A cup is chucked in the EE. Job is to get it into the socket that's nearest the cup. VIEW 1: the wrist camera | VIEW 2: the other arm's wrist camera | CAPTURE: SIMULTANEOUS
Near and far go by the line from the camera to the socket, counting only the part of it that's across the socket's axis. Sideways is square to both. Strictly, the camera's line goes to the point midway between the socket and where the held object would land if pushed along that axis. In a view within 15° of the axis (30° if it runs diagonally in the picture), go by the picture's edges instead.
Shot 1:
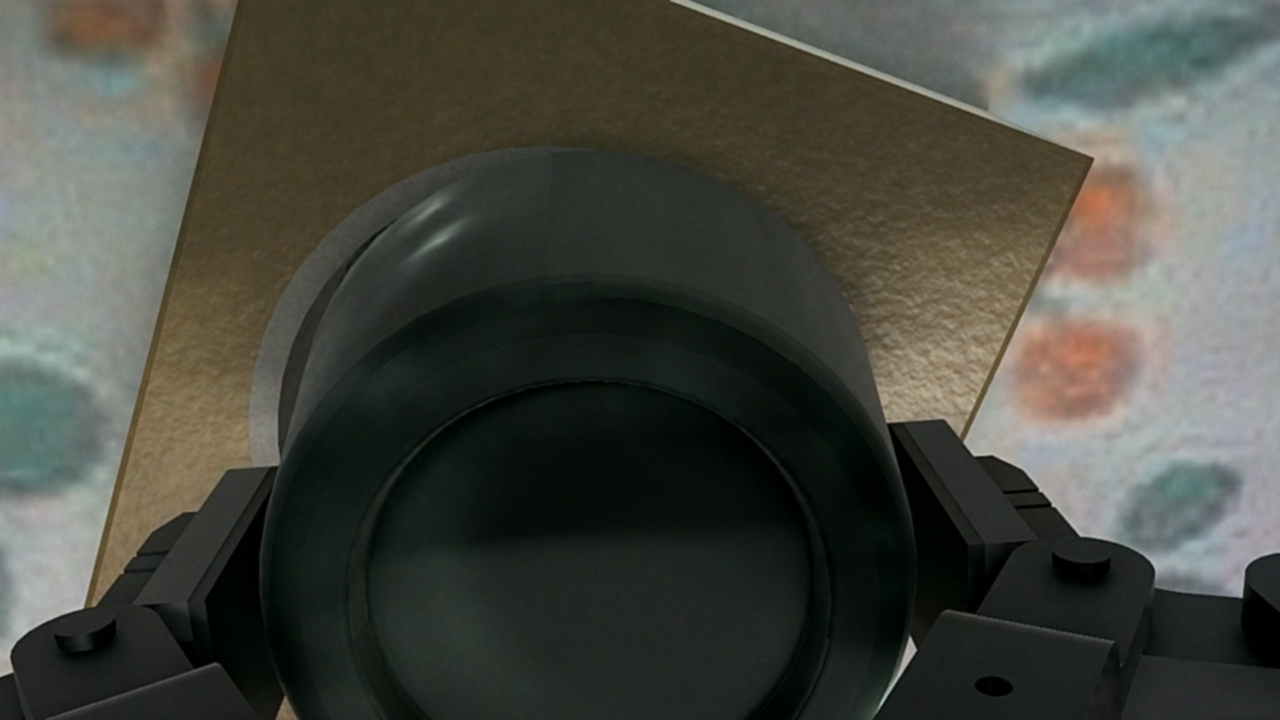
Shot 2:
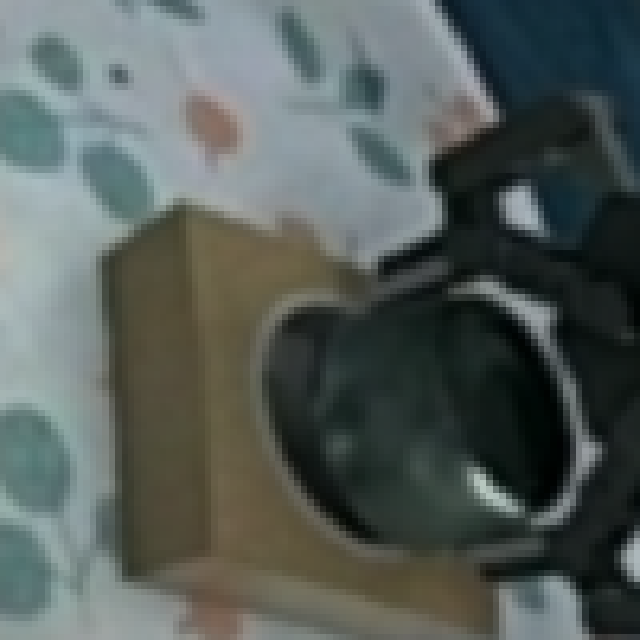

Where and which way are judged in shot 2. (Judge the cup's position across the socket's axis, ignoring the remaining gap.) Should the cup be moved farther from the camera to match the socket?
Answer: No
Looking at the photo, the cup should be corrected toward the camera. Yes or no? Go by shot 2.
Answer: Yes
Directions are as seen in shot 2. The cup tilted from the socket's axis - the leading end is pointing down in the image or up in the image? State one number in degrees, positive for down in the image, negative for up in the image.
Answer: -1
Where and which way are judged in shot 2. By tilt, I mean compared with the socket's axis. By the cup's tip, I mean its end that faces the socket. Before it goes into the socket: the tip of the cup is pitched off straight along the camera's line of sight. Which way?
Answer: Toward the lens
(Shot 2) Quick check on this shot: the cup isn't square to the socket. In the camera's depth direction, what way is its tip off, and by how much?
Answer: Toward the camera, 2°
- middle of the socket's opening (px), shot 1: (551, 446)
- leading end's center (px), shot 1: (590, 439)
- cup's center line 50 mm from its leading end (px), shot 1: (591, 612)
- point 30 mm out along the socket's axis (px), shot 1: (540, 537)
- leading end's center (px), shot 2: (399, 432)
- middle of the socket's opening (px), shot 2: (358, 423)
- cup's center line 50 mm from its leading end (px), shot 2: (512, 400)
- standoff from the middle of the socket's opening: 11.8 mm
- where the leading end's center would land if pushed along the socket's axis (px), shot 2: (375, 440)
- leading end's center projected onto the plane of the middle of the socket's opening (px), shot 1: (592, 409)
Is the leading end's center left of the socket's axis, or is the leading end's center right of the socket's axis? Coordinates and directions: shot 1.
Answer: right
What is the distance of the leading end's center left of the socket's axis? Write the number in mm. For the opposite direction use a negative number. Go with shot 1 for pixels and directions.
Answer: -5.4
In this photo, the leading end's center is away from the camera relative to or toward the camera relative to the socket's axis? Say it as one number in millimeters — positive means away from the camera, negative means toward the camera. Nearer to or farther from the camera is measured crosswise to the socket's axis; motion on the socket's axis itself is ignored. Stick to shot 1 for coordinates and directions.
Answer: -6.2
